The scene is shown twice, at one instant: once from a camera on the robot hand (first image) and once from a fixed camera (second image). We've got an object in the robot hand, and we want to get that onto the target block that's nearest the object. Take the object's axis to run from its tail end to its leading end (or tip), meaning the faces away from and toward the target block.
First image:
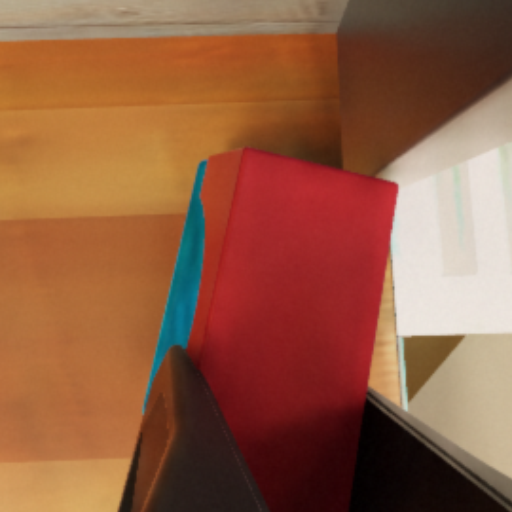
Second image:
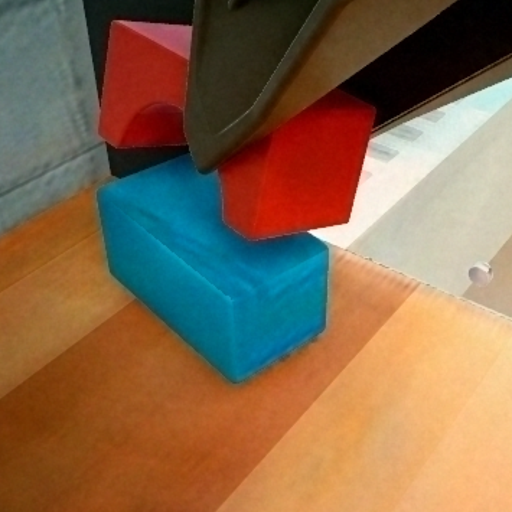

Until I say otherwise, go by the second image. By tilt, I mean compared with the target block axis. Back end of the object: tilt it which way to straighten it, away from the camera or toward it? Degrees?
Toward the camera, 11°
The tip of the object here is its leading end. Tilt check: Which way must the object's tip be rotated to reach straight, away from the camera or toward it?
The tip must be rotated 11° away from the camera.
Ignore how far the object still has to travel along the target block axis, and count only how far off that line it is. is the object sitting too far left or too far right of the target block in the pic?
too far right
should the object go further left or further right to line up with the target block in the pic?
further left
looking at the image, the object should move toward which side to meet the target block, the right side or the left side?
the left side
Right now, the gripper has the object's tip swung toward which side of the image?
Left
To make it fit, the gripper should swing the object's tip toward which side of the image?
Right
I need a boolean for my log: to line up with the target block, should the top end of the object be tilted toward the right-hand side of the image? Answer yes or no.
no
